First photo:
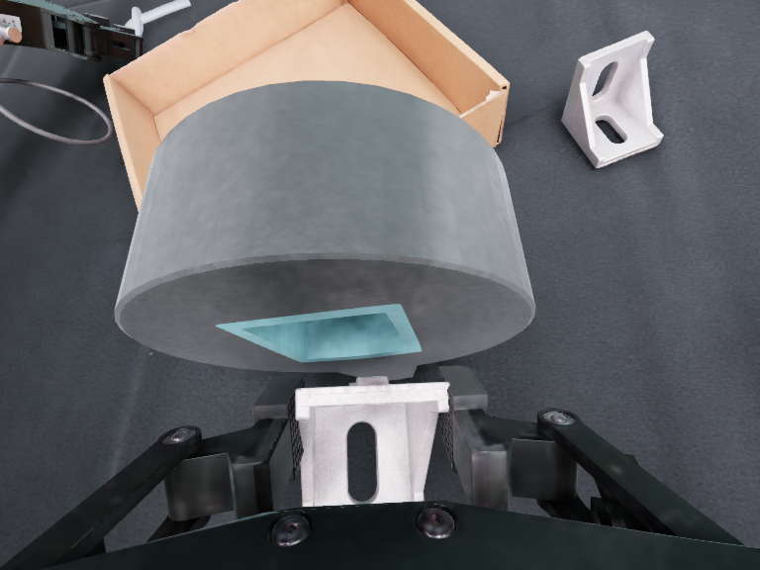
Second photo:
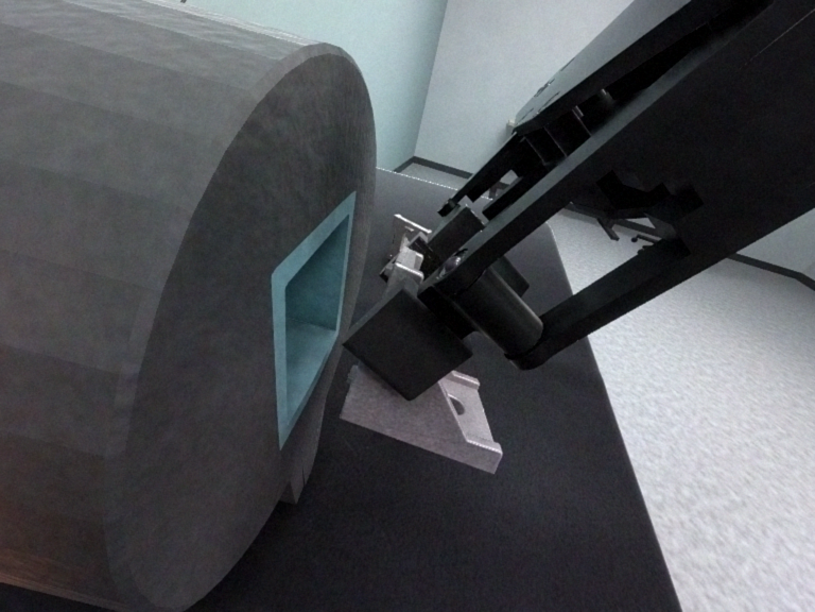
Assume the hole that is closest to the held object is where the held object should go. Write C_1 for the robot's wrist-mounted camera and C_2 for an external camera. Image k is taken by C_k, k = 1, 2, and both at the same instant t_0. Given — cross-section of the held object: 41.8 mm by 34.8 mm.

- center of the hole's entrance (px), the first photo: [338, 341]
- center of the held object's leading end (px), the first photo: [365, 379]
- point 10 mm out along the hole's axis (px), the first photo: [338, 377]
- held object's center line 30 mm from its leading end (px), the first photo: [369, 501]
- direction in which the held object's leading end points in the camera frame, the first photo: [-0.05, -0.96, 0.29]
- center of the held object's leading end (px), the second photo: [366, 323]
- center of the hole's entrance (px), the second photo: [319, 319]
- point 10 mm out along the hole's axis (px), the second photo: [358, 329]
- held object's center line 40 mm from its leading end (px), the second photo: [504, 373]
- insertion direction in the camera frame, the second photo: [-0.97, -0.26, -0.01]
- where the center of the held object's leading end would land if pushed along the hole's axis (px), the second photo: [327, 312]
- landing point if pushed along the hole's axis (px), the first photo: [364, 341]
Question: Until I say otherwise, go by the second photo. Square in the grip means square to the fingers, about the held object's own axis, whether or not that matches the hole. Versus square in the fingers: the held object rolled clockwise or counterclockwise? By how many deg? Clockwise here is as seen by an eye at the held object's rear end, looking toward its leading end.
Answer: clockwise, 9 deg
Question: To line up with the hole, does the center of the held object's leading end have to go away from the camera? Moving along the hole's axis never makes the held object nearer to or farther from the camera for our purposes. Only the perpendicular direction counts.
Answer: no
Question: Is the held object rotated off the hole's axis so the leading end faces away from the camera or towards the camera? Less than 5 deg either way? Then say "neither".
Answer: neither
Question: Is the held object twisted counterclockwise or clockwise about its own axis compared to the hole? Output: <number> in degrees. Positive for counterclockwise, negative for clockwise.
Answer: -20
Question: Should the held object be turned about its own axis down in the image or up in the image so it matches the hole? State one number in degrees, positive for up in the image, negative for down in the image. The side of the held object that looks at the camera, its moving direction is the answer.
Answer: -20
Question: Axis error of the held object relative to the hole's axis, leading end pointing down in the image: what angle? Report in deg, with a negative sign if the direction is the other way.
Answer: -5
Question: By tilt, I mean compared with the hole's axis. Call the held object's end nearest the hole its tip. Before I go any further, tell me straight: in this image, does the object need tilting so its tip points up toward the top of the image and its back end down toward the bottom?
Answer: No
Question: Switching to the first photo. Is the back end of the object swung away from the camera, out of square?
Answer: Yes
